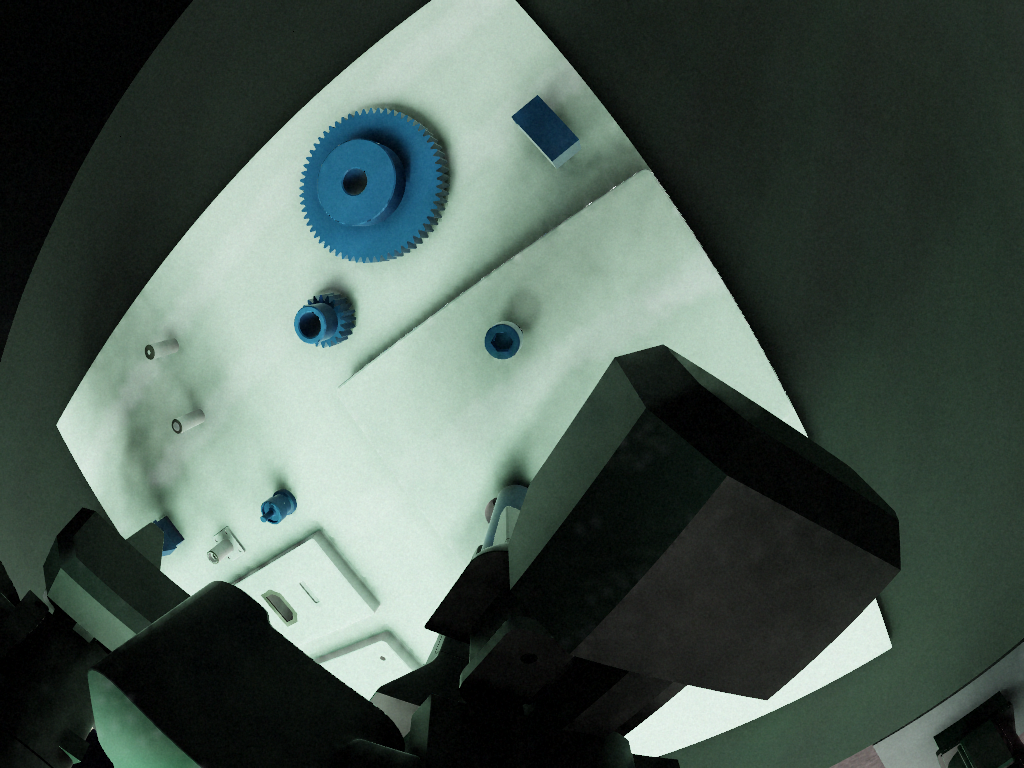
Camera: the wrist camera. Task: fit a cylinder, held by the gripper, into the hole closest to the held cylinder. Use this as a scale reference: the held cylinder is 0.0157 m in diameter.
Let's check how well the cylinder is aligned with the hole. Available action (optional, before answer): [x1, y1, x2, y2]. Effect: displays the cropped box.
[450, 430, 590, 570]
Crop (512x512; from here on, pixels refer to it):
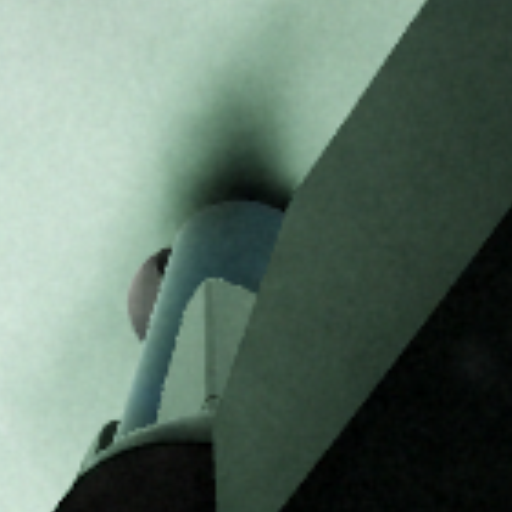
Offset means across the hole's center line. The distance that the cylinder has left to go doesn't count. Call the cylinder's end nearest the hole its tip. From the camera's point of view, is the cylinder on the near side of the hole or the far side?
The near side.
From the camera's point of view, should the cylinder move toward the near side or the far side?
Toward the far side.
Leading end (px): (244, 262)
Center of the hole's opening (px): (202, 310)
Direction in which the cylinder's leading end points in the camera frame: [0.12, -0.29, 0.95]
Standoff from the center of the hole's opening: 3 mm
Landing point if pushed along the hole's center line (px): (249, 249)
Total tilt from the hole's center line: 4.0°
